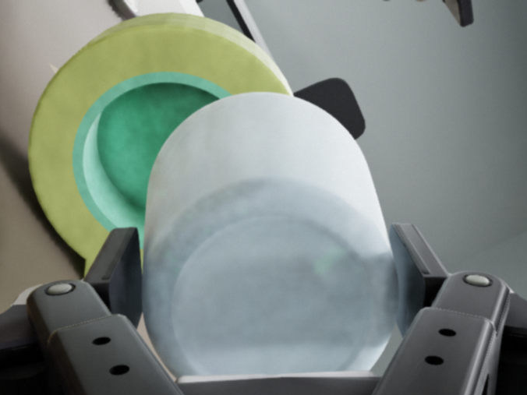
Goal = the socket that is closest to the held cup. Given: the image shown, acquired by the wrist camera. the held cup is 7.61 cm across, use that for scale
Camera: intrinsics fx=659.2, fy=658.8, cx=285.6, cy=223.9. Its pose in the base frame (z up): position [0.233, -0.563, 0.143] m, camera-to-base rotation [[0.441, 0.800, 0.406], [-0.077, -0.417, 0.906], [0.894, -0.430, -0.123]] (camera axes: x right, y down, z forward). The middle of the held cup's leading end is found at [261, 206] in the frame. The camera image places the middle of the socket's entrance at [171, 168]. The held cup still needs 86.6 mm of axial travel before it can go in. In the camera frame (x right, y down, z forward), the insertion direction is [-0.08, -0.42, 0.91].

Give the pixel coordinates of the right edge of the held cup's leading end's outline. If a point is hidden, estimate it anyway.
[371, 215]

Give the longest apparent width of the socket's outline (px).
176 px

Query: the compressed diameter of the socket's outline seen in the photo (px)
162 px

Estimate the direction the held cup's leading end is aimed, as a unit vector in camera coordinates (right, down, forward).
[-0.07, -0.31, 0.95]

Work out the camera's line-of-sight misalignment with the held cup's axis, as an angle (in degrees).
16 degrees

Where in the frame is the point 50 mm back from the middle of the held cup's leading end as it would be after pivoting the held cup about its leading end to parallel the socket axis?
[269, 279]

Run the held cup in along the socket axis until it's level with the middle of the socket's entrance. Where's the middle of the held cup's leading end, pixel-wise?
[253, 131]

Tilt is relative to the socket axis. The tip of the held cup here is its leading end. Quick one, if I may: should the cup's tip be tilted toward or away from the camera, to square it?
Toward

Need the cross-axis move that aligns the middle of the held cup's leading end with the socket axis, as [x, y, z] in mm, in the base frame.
[-1.7, 0.0, -41.6]

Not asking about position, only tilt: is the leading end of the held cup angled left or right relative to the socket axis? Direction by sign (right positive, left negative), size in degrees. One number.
1

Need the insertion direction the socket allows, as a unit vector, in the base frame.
[0.00, 1.00, 0.00]

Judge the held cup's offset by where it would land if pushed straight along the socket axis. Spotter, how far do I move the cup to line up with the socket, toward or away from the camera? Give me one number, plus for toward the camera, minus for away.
-21.3 mm

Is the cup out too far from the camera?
No

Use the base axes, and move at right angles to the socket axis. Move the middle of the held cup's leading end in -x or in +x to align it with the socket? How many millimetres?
-x, 1.7 mm

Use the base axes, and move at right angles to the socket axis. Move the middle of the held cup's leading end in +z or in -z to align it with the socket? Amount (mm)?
-z, 41.6 mm
